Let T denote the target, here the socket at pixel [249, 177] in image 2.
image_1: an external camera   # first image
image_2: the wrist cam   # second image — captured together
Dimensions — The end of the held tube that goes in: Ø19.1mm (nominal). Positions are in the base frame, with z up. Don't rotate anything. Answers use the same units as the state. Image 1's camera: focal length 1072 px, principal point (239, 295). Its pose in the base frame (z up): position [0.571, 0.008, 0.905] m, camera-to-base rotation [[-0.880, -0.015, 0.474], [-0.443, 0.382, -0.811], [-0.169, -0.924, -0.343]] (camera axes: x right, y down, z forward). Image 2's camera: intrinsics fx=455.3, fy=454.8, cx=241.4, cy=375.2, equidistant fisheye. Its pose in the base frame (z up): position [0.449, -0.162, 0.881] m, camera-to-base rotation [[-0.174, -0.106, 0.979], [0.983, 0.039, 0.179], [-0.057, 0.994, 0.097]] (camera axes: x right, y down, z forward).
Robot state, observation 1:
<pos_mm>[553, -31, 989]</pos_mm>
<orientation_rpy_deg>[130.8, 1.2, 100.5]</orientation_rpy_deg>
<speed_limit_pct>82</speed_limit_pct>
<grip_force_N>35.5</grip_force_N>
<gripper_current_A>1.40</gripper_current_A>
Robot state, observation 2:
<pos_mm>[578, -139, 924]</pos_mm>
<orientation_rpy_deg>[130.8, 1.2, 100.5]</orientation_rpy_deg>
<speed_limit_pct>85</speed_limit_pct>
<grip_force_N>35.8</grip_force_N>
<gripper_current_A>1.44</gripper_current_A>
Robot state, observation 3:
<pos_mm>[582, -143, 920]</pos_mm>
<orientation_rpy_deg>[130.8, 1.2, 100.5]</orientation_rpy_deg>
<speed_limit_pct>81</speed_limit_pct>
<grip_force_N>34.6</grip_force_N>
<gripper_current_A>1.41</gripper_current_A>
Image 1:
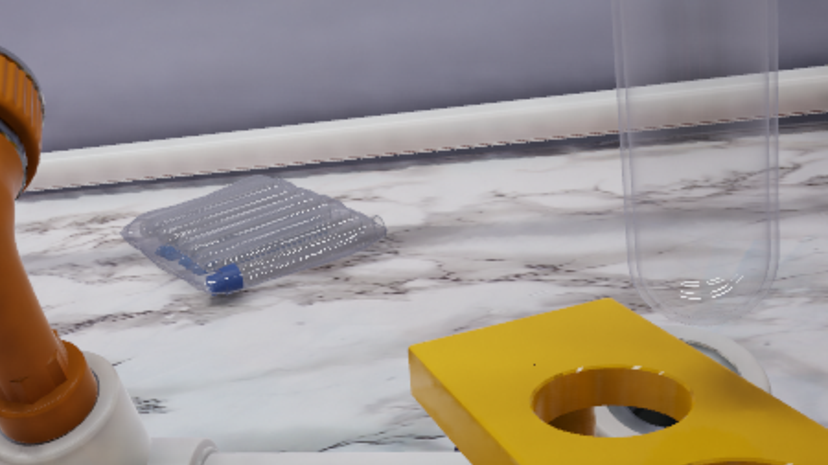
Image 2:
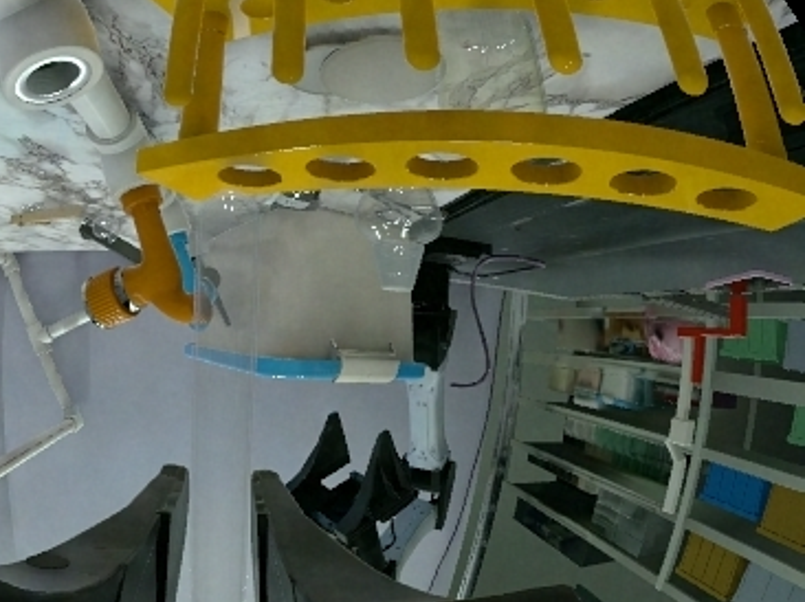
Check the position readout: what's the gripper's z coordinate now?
920
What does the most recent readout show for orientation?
[130.8, 1.2, 100.5]
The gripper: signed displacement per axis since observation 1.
[29, -112, -69]
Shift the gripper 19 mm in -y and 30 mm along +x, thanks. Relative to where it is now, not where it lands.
[30, -19, 0]
